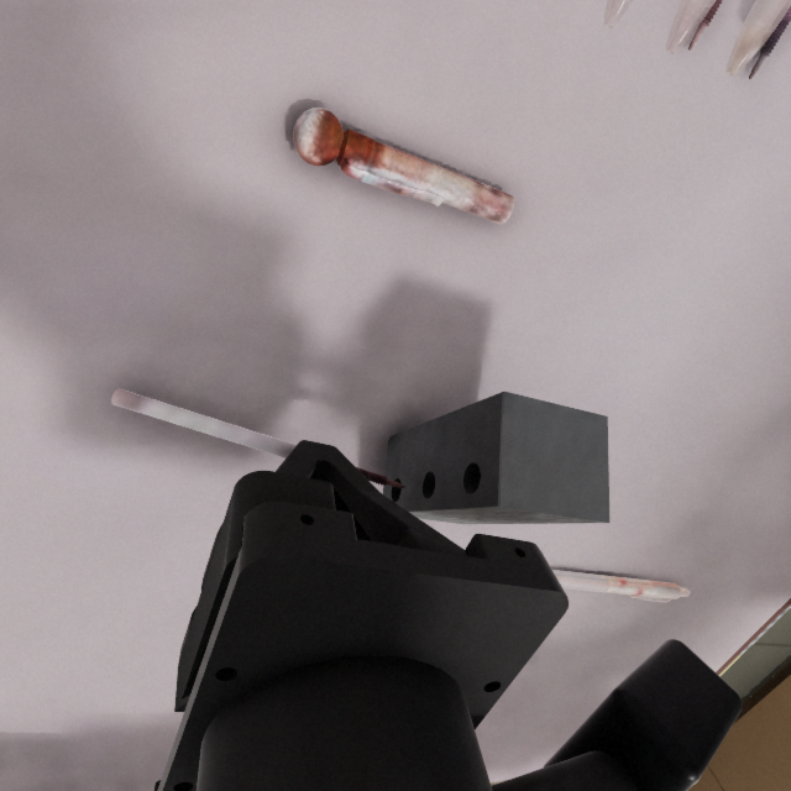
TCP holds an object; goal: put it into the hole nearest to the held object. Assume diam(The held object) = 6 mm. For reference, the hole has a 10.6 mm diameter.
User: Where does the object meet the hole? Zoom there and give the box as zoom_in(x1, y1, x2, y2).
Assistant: zoom_in(320, 440, 450, 570)
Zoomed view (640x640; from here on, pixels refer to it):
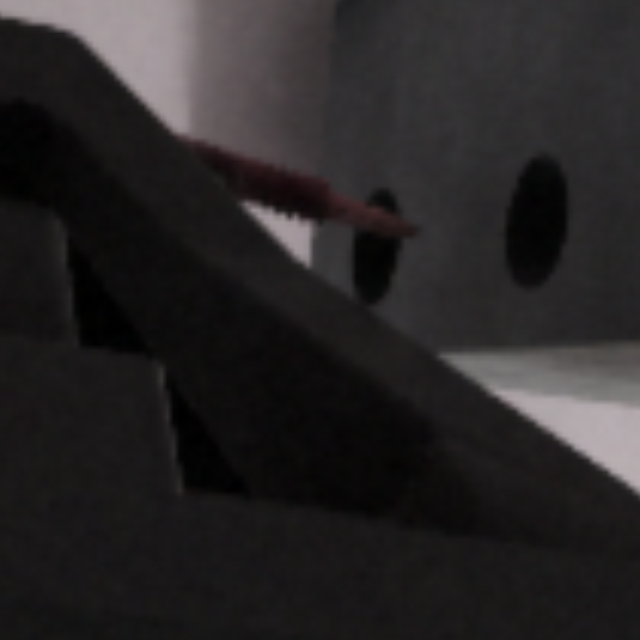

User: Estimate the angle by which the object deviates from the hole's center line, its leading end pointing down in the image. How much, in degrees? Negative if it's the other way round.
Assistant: +8

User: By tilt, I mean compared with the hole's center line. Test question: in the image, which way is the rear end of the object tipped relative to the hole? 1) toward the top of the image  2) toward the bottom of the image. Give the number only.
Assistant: 1

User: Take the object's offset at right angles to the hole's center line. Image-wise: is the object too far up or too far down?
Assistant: Too far down

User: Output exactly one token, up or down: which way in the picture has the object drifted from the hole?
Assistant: down

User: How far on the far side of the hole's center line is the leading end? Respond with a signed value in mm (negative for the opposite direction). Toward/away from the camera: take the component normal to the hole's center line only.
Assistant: +5.9

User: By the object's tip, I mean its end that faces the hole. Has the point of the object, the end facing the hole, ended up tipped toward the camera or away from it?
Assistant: Toward the camera

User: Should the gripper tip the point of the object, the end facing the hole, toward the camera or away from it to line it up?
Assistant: Away from it
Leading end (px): [419, 234]
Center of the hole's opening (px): [536, 222]
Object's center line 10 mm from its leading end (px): [300, 196]
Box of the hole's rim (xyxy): [505, 153, 568, 291]
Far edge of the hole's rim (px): [506, 218]
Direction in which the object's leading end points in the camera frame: [0.93, 0.32, 0.18]
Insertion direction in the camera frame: [0.91, 0.20, 0.36]
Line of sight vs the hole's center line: 63°
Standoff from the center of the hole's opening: 7.1 mm
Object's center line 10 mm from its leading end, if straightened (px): [302, 216]
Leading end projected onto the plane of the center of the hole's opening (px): [499, 246]
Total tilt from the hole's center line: 13°
